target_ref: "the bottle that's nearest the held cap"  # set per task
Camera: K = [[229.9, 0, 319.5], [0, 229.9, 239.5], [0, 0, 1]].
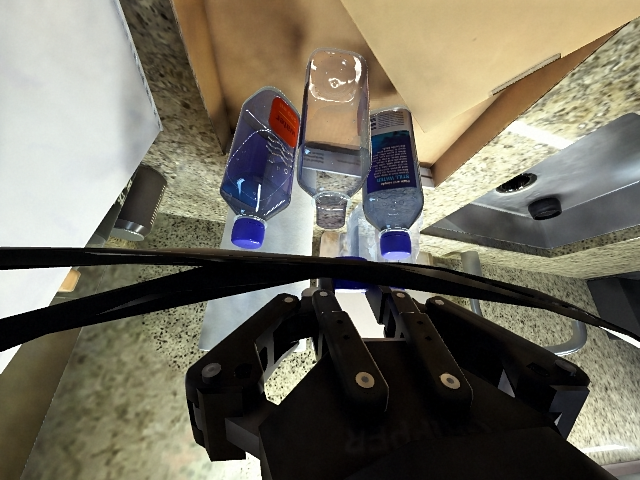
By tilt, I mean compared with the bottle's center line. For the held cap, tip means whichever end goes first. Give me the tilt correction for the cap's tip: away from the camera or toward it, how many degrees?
Away from the camera, 6°
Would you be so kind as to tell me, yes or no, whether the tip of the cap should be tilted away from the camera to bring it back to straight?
Yes
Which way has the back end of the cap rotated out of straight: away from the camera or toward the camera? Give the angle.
Away from the camera, 6°
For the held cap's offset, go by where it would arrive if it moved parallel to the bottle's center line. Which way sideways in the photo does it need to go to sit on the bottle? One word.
left
